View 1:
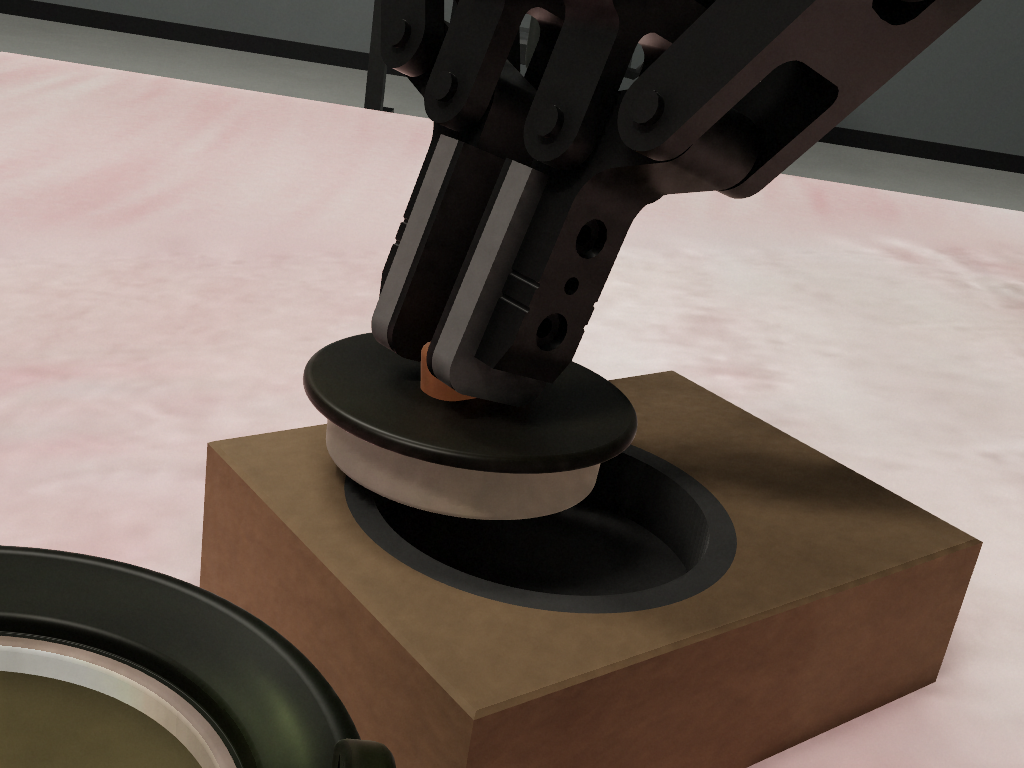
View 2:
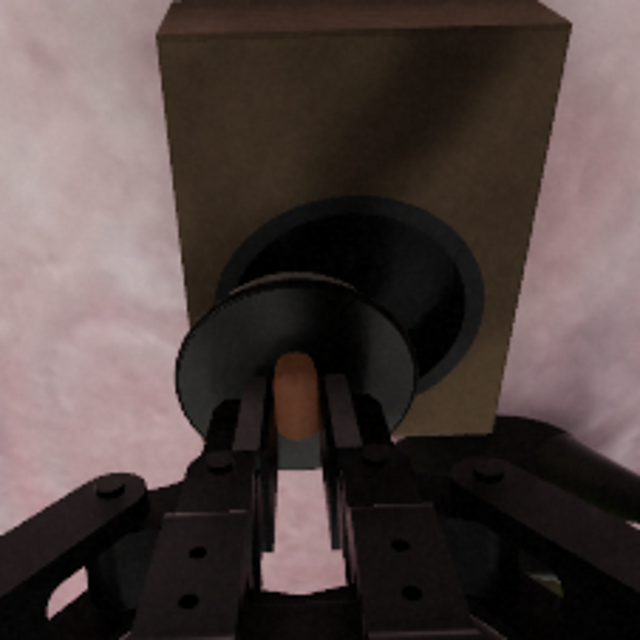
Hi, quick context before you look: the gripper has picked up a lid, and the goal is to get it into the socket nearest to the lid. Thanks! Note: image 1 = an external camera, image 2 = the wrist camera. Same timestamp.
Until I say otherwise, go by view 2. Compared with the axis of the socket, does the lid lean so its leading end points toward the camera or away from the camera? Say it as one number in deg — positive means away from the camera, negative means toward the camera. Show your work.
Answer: Leading end at (294, 351)
20 mm back along its center line: (297, 404)
If it were straight, that would be at (298, 406)
The difference has a component of 2.0 px toward the camera
At about 3.15 px/mm, that's 2.0 / 3.15 = 0.6 mm
Its back end leans asin(0.6 / 20) = 2° that way, so its leading end points away from the camera
Answer: 2

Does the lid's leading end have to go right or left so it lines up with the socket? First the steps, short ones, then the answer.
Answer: Leading end at (294, 351), socket at (348, 316)
Gap along the axis ≈ 3.5 mm
Pushed straight in, it lands at (294, 342)
Its miss has a component of 57.1 px left
Scale that way ≈ 3.85 px/mm
Offset = 57.1 / 3.85 = 14.8 mm
Answer: right

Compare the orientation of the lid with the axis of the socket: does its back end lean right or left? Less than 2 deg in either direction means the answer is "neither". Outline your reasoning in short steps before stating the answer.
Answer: Leading end at (294, 351)
20 mm back along its center line: (297, 404)
If it were straight, that would be at (298, 406)
The difference has a component of 0.7 px left
At about 4.27 px/mm, that's 0.7 / 4.27 = 0.2 mm
Its back end leans asin(0.2 / 20) = 1° that way, so its leading end points right
Answer: neither

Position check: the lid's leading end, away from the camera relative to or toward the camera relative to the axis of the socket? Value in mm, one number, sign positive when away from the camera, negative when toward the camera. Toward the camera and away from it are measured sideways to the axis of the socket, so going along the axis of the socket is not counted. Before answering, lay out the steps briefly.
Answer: View 2: leading end at (294, 351), socket at (348, 316)
View 1: leading end at (461, 456), socket at (541, 501)
Let g be the gap along the axis, d the offset away from view 2's camera, and s the offset to the right in view 2
s ≈ -14.8 mm
In view 2 it looks 6.7 mm out along the axis: 0.61 g + 0.79 d + 0.05 s = 6.7
In view 1 it looks 5.4 mm out along the axis: 0.89 g - 0.34 d - 0.31 s = 5.4
Solving: g = 3.5 mm, d = 6.7 mm
Answer: 6.7
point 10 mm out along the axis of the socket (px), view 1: (550, 450)
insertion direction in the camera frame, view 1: [-0.15, 0.91, 0.38]
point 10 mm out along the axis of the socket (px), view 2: (352, 340)
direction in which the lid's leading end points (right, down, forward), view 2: [-0.01, -0.50, 0.86]
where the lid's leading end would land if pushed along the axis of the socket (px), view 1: (459, 473)

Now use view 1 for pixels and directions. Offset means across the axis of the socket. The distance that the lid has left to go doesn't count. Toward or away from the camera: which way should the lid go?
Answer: Toward the camera
